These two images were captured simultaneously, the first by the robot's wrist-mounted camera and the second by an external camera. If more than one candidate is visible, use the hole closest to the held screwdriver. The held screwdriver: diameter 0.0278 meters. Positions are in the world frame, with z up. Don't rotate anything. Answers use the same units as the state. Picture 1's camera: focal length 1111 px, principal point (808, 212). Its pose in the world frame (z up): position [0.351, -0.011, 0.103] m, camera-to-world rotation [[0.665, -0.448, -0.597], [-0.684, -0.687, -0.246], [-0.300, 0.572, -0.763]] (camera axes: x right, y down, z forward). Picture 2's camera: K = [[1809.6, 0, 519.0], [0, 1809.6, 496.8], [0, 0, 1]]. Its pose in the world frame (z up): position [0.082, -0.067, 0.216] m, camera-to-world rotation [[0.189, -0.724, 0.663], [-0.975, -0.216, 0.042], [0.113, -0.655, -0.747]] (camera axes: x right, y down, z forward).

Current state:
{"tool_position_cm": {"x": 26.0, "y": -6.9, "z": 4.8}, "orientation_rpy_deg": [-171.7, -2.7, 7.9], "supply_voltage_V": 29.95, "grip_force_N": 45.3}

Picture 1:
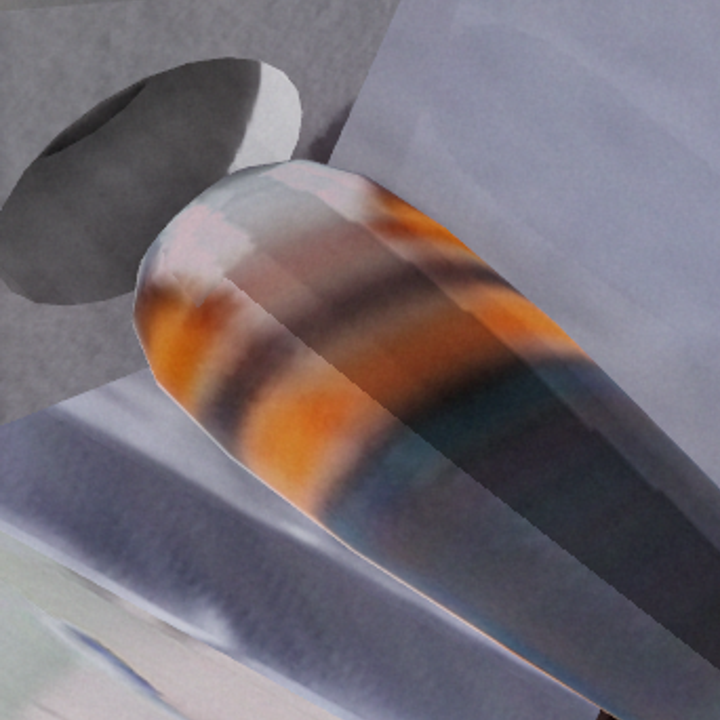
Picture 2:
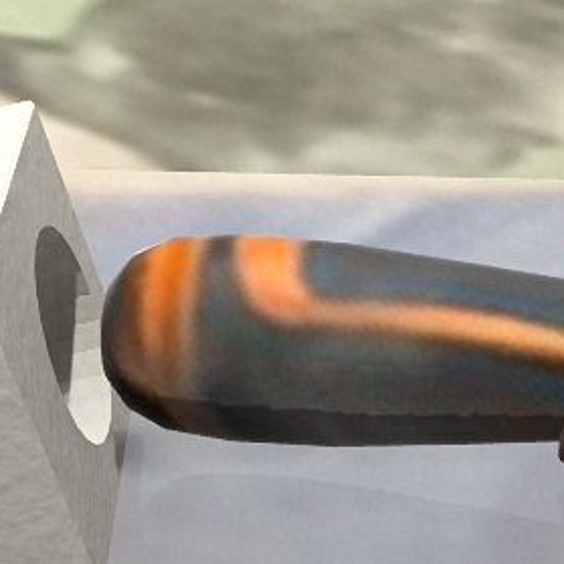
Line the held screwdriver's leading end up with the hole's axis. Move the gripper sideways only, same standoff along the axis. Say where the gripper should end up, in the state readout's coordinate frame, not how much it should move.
{"x": 26.0, "y": -6.9, "z": 4.8}
